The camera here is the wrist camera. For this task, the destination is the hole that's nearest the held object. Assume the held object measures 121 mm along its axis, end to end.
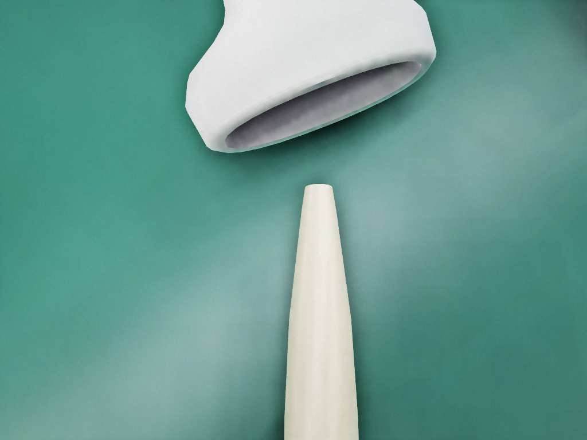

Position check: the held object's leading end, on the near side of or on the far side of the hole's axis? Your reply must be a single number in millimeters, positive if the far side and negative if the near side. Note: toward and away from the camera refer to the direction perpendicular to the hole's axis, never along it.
-1.0
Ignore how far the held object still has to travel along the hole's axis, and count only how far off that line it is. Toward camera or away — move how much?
1.0 mm away from the camera.
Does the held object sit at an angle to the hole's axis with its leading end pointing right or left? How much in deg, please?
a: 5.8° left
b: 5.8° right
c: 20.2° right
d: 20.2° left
c
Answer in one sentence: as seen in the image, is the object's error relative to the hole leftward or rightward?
Its error is leftward.
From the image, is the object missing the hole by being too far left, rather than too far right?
Yes
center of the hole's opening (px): x=322, y=107
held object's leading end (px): x=318, y=187
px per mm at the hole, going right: 9.6
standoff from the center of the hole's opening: 8.2 mm
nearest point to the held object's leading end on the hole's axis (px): x=351, y=176
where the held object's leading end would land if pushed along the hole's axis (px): x=290, y=116
